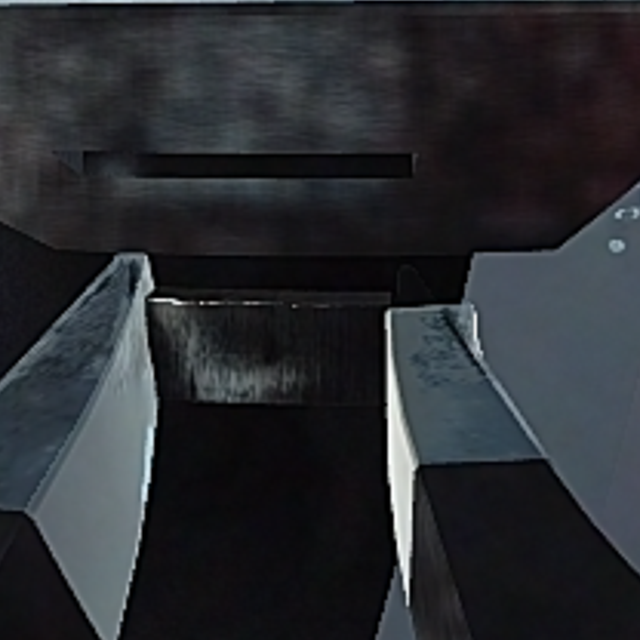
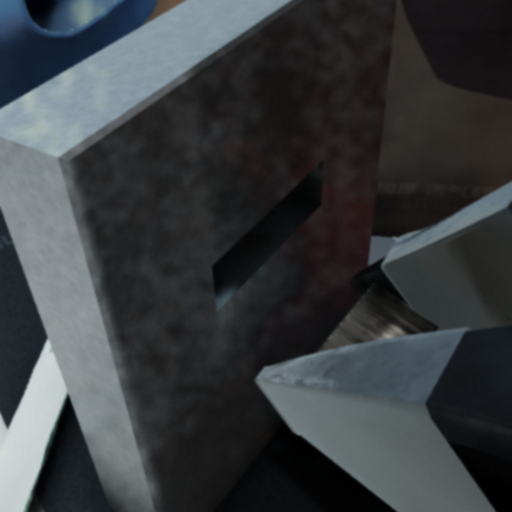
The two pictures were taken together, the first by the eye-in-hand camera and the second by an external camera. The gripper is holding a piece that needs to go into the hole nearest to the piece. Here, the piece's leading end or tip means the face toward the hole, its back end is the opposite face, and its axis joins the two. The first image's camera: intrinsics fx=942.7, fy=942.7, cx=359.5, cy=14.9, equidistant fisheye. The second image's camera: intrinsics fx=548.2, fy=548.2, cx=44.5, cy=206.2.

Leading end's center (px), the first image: (261, 294)
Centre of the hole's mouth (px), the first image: (236, 166)
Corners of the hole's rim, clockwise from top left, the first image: (49, 150), (417, 152), (412, 178), (81, 176)
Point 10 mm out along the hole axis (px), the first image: (233, 270)
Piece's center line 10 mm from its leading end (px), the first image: (263, 376)
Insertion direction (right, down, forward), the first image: [0.00, -0.92, 0.38]
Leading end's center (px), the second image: (326, 338)
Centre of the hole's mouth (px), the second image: (272, 232)
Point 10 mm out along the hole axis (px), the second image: (329, 253)
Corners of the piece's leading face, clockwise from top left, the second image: (372, 282), (359, 298), (276, 400), (287, 387)
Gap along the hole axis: 1.02 cm
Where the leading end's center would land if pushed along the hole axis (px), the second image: (274, 314)
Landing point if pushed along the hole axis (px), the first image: (263, 208)

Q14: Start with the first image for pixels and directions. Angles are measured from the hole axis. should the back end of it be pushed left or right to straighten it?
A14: left

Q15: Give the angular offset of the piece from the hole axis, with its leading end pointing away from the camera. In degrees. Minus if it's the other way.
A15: -19

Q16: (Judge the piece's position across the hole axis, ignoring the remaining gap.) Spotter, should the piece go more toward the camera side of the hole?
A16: Yes

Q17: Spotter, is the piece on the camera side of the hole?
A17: No
